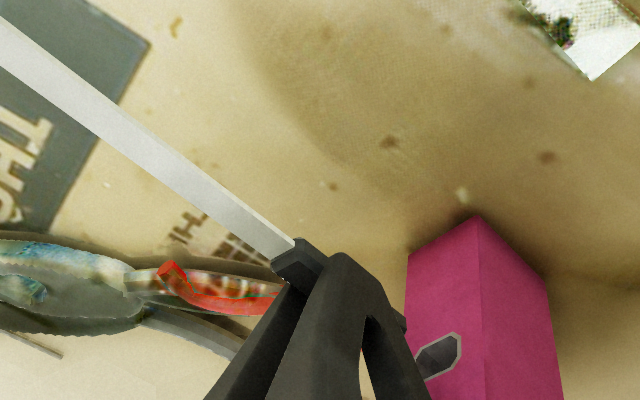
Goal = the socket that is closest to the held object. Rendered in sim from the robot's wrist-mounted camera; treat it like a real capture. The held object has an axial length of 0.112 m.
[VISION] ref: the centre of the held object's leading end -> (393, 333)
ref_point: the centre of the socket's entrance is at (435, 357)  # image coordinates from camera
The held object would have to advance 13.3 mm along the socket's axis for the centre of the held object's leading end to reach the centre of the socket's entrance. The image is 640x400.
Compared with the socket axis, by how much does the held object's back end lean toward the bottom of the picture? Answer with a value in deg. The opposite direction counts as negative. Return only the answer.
3
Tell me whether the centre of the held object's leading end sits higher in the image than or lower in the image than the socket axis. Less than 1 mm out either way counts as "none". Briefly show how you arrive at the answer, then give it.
Leading end at (393, 333), socket at (435, 357)
Gap along the axis ≈ 13.3 mm
Pushed straight in, it lands at (430, 365)
Its miss has a component of 8.9 px toward the bottom of the picture
Scale that way ≈ 4.22 px/mm
Offset = 8.9 / 4.22 = 2.1 mm
So: Lower
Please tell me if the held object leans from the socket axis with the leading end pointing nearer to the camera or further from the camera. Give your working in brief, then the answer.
If it were straight, the held object would be seen about 58° from end-on
It's seen about 46° from end-on
Its back end leans 58 - 46 = 12° nearer to the camera, so its leading end points further from the camera
So: Further
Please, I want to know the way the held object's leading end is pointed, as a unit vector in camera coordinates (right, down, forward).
[0.65, 0.54, 0.54]
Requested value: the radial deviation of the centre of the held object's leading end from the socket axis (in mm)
2.1 mm
